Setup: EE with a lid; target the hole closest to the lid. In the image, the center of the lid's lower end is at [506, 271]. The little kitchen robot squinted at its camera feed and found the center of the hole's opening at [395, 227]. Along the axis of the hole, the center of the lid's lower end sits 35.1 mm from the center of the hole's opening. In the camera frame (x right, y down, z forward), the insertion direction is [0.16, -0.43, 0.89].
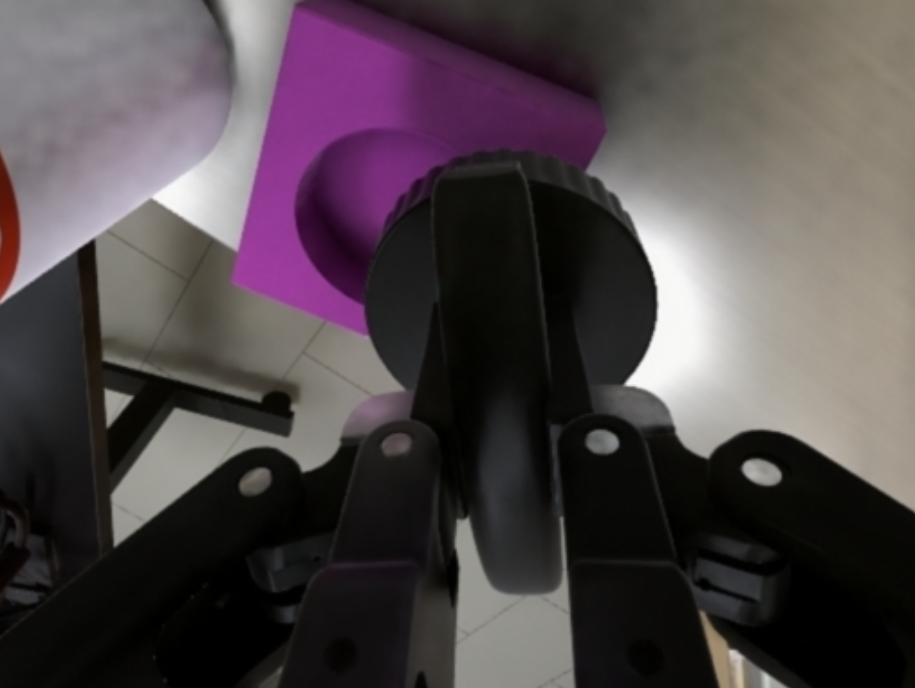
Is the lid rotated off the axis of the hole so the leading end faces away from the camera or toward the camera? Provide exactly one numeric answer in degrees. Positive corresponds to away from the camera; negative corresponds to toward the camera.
4
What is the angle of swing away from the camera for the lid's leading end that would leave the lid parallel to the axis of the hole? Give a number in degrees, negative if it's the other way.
-4
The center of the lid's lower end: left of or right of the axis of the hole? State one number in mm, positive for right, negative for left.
34.8
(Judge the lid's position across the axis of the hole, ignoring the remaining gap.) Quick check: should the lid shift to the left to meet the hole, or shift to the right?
It should shift to the left.
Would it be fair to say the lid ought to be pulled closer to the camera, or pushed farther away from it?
pushed
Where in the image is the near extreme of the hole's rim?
[421, 131]
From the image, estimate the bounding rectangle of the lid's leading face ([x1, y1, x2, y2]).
[377, 147, 640, 377]
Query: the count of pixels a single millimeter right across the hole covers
3.0
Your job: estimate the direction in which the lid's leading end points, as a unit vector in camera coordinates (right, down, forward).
[0.09, -0.38, 0.92]
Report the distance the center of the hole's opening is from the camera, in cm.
19.9 cm
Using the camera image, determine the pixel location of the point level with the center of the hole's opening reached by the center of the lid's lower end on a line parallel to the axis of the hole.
[513, 213]
